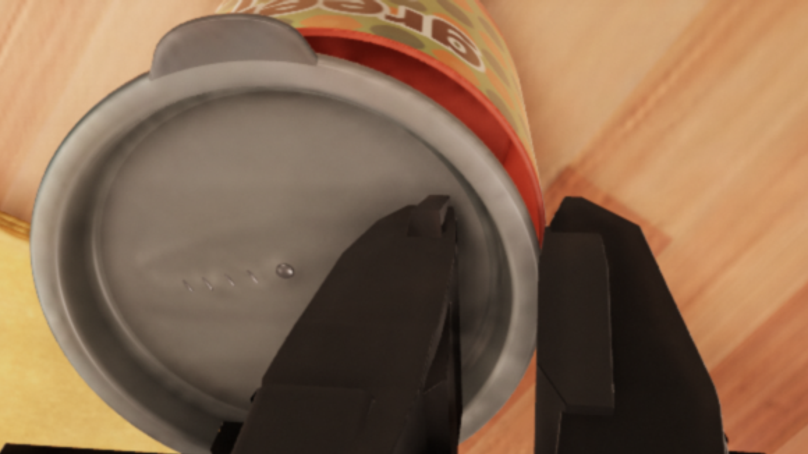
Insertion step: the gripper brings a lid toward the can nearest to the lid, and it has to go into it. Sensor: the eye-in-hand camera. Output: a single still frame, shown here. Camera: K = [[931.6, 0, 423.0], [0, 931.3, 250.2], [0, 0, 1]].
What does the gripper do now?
Tilt the lid's tail end 2.5 deg to the near side, pivoting on its leading end. Shift the lid 3.3 mm right. Then slide it straight in.
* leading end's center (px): [295, 272]
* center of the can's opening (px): [326, 243]
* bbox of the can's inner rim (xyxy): [115, 37, 536, 408]
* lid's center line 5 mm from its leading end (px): [288, 293]
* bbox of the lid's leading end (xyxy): [88, 75, 502, 428]
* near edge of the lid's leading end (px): [339, 84]
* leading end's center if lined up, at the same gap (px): [318, 281]
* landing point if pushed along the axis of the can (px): [305, 235]
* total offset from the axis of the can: 3.4 mm
